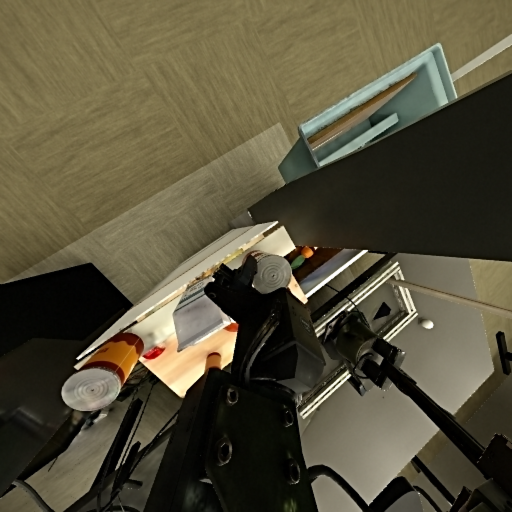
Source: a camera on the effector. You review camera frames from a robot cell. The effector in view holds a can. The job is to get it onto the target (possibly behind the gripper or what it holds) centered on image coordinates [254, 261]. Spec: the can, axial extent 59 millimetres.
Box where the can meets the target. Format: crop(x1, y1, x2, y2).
crop(170, 170, 330, 330)
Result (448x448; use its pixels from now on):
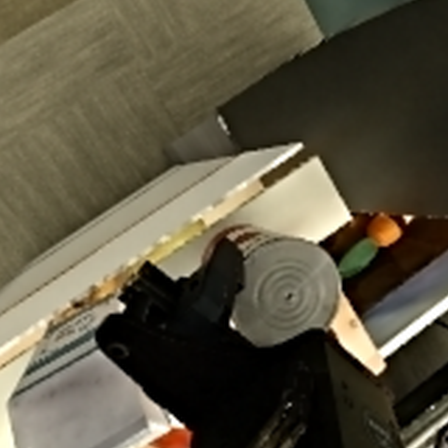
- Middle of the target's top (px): [237, 255]
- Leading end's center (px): [242, 266]
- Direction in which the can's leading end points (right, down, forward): [-0.26, -0.12, 0.96]

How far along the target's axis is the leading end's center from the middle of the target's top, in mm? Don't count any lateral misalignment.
Can't tell exactly at this size: roughly 5 to 29 mm. A closer look would help.
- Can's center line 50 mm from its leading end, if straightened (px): [276, 293]

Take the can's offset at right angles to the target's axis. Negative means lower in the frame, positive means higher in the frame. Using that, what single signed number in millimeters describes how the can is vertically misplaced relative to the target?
-3.3 mm
